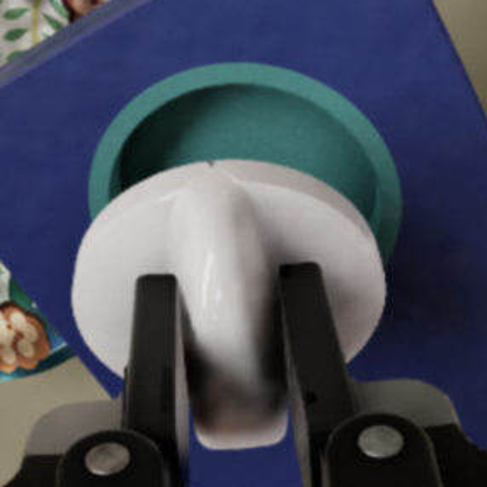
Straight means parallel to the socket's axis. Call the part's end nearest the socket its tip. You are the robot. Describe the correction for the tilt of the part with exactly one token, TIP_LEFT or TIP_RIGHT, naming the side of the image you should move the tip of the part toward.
TIP_RIGHT
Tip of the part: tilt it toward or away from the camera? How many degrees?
Away, 8°
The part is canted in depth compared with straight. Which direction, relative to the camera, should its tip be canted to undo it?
Away from the camera
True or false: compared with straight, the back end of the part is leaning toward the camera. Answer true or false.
false
